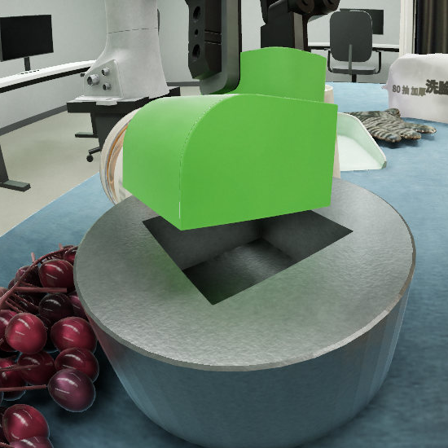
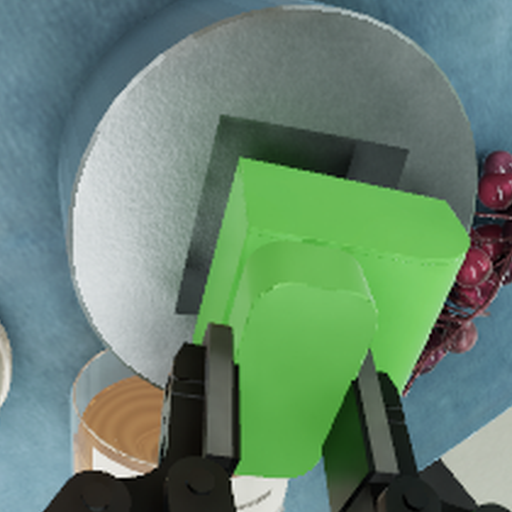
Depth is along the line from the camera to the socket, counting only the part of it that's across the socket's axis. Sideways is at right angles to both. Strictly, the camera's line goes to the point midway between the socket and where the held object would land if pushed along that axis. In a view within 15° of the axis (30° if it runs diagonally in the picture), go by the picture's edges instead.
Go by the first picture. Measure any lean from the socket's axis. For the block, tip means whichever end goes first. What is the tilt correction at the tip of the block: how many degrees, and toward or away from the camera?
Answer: 13° away from the camera
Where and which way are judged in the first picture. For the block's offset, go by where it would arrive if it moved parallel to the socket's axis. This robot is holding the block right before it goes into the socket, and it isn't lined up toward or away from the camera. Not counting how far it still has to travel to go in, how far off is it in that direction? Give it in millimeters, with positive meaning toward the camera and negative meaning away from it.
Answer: -4 mm
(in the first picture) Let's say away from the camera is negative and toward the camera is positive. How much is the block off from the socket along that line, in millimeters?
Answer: -4 mm
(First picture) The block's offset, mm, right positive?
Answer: -7 mm
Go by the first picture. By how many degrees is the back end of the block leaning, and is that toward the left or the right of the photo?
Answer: 7°, toward the right.
